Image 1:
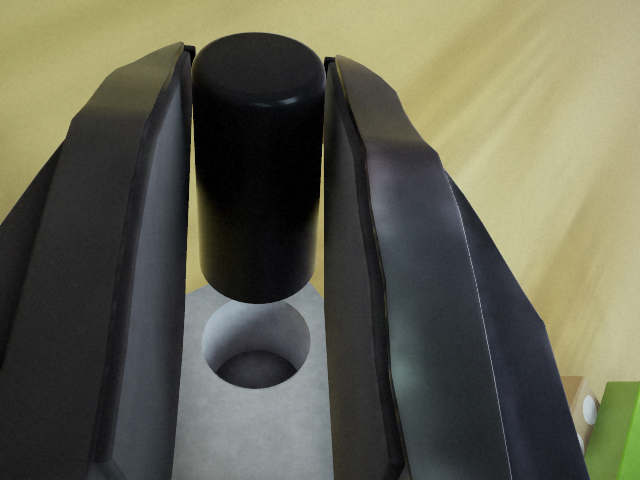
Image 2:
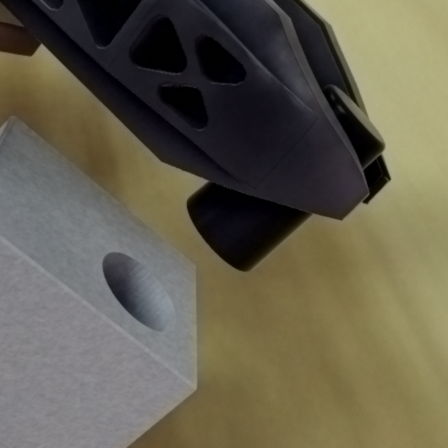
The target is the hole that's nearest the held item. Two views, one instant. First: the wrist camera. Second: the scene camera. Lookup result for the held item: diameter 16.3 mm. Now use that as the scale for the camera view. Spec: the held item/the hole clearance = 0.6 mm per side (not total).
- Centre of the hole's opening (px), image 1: (256, 339)
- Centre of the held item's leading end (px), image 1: (258, 258)
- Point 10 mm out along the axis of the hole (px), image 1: (256, 303)
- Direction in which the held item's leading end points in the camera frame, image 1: [-0.08, 0.67, 0.73]
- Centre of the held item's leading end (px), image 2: (219, 234)
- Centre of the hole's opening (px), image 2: (140, 291)
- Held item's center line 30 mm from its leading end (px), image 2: (356, 116)
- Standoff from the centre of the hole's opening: 18 mm
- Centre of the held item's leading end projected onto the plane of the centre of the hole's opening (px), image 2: (146, 300)
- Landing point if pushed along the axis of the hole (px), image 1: (258, 328)
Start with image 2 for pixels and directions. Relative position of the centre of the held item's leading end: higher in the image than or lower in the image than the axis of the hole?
Lower
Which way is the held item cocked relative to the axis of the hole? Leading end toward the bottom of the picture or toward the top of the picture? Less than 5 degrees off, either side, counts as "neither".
neither
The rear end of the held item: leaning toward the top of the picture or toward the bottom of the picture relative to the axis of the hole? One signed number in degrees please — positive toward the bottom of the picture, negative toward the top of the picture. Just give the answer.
1.3
